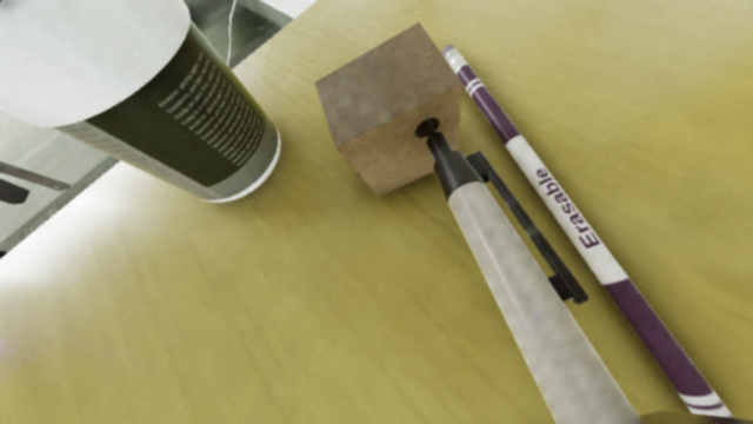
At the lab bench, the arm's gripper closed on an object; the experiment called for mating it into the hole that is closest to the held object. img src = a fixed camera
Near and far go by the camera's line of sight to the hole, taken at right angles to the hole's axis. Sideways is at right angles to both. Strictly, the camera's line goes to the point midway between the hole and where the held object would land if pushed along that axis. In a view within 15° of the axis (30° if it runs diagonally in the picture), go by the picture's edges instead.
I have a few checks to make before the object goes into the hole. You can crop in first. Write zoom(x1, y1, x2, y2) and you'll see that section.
zoom(370, 70, 550, 250)
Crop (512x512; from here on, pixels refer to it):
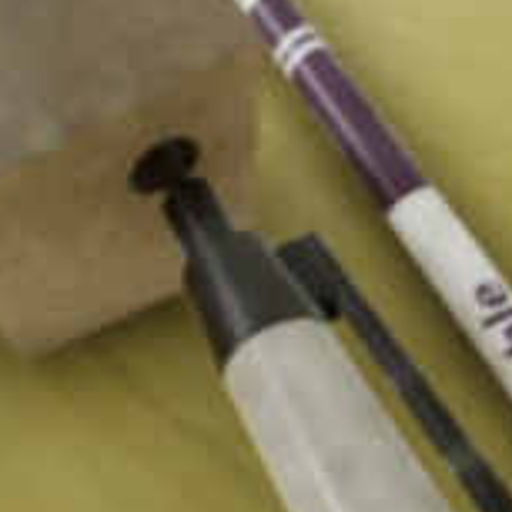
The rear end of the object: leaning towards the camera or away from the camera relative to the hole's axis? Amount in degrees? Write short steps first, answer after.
If it were straight, the object would be seen about 57° from end-on
It's seen about 41° from end-on
Its rear end leans 57 - 41 = 16° towards the camera, so its leading end points away from the camera
Answer: 16° towards
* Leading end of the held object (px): [184, 196]
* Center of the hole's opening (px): [164, 167]
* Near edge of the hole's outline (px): [152, 146]
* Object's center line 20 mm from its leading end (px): [259, 327]
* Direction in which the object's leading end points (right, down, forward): [-0.18, -0.77, 0.61]
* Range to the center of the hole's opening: 8.2 cm
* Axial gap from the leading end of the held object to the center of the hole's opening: 6.0 mm
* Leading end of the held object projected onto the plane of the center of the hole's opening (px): [162, 156]
